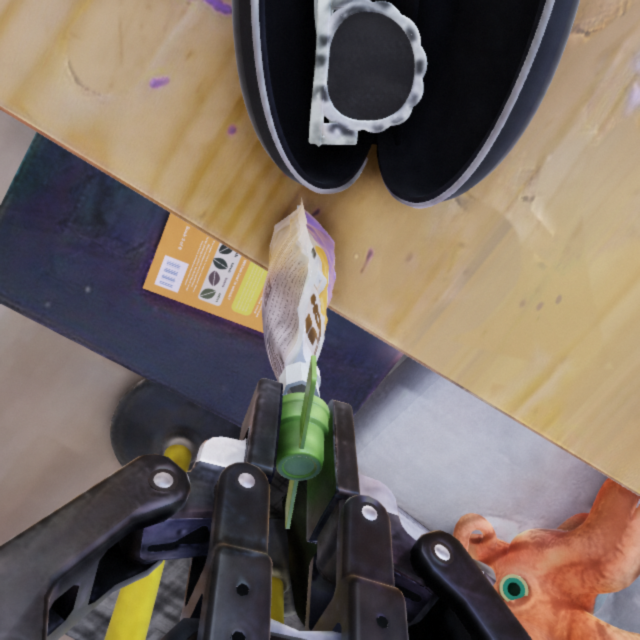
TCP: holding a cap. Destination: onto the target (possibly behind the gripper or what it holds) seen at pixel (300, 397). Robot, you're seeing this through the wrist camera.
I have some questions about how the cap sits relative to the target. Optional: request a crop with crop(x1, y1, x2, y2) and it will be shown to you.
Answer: crop(230, 350, 380, 500)
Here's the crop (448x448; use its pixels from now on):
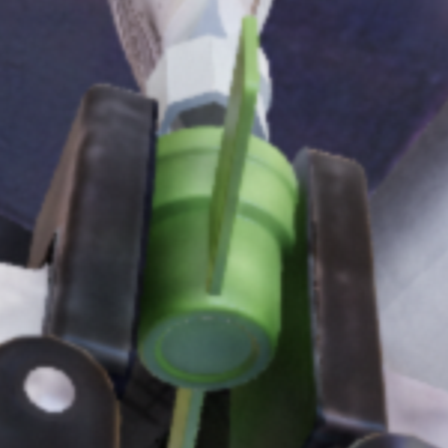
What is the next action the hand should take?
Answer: Tilt the cap's tail end 2.9 degrees right and 15.6 degrees to the near side, pivoting on its leading end. Then slide it straight on.
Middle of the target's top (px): (209, 143)
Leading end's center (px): (206, 186)
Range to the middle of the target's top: 18.4 cm
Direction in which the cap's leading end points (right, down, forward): [-0.04, -0.64, 0.77]
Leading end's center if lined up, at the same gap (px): (212, 182)
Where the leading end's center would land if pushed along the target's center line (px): (203, 147)
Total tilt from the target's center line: 15.9 degrees
